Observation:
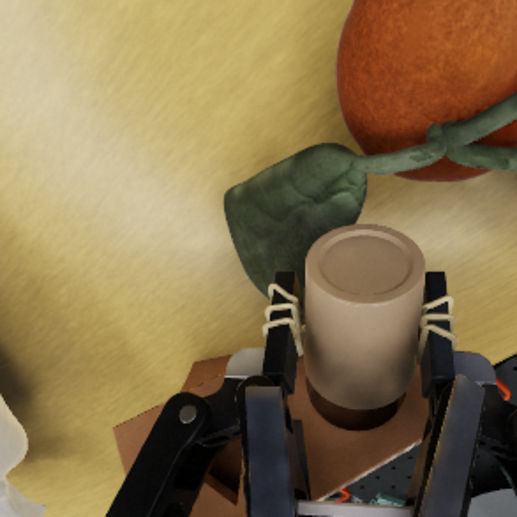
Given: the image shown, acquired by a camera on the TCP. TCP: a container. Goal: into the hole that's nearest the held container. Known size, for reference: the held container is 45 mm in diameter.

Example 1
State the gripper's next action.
Tilt the container's rear end 3° right and 14° closer to the camera, pivoting on its leading end. Move the container 1.9 mm closer to the camera. Then push it straight in.
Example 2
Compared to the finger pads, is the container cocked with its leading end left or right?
left
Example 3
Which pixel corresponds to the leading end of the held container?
(359, 358)
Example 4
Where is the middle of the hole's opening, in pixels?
(356, 379)
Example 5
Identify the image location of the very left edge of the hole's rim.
(306, 371)
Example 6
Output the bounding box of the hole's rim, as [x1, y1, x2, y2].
[306, 332, 407, 431]
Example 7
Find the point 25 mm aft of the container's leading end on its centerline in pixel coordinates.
(361, 319)
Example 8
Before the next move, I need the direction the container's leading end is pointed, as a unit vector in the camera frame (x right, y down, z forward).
[0.03, 0.64, 0.76]
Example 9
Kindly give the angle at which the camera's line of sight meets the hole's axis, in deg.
16
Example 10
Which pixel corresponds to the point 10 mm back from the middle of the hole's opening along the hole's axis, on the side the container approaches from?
(357, 372)
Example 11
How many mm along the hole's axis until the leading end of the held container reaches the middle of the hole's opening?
Unclear at this size: roughly 9 to 28 mm. A closer look would settle it.
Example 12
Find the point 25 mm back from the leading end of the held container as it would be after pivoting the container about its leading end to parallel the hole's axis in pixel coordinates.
(362, 335)
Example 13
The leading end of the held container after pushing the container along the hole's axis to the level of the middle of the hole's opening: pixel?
(357, 375)
